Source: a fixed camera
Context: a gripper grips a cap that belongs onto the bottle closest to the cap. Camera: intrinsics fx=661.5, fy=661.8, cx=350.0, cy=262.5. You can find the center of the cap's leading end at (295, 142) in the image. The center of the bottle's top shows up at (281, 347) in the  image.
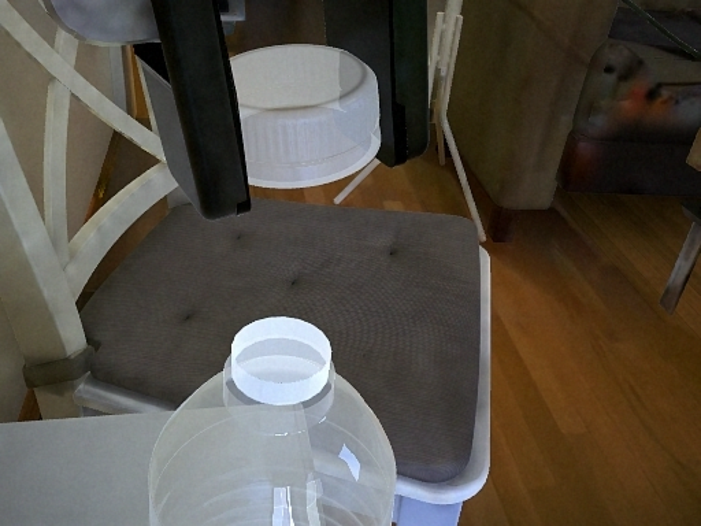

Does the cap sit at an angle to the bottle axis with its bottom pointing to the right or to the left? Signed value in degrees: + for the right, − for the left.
8
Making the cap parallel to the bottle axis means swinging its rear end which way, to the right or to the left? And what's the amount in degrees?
Right, 8 degrees
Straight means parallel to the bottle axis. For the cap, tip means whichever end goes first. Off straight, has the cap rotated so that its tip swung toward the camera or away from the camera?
Away from the camera
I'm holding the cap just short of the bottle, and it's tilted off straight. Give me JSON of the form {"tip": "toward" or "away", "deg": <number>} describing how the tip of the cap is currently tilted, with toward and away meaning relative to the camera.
{"tip": "away", "deg": 5}
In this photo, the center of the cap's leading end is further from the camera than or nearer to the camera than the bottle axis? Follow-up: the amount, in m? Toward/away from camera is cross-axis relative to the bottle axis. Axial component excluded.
Nearer, 0.0104 m
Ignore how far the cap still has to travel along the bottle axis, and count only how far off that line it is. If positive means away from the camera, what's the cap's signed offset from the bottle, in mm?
-10.4 mm
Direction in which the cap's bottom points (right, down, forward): [0.03, 0.77, 0.64]
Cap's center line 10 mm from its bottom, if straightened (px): (299, 81)
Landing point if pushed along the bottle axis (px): (279, 380)
